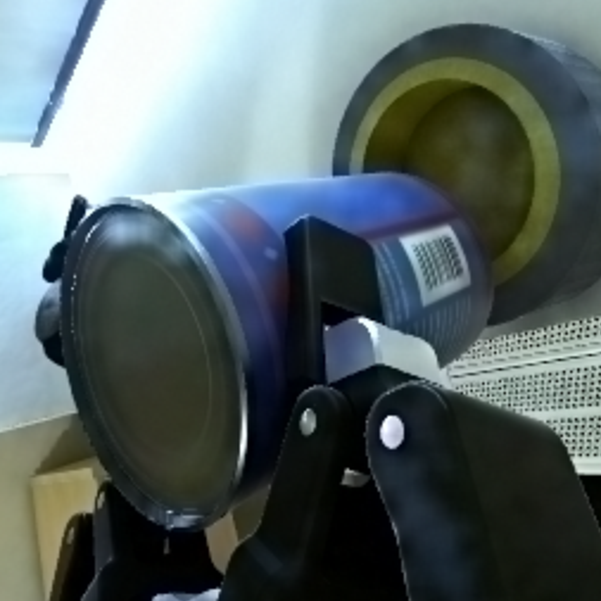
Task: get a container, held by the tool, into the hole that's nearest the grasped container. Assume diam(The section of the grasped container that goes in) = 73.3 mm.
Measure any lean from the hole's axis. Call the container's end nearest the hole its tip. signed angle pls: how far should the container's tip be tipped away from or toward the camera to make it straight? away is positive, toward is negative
-9°
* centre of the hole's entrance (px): [435, 177]
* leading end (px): [393, 269]
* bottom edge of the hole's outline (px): [448, 275]
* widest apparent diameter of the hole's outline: 197 px
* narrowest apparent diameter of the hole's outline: 172 px
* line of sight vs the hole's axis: 36 degrees
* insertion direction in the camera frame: [0.83, -0.03, 0.56]
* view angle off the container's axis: 32 degrees
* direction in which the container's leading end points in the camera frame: [0.72, -0.08, 0.69]
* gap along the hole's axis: 28 mm
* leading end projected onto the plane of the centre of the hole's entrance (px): [440, 261]
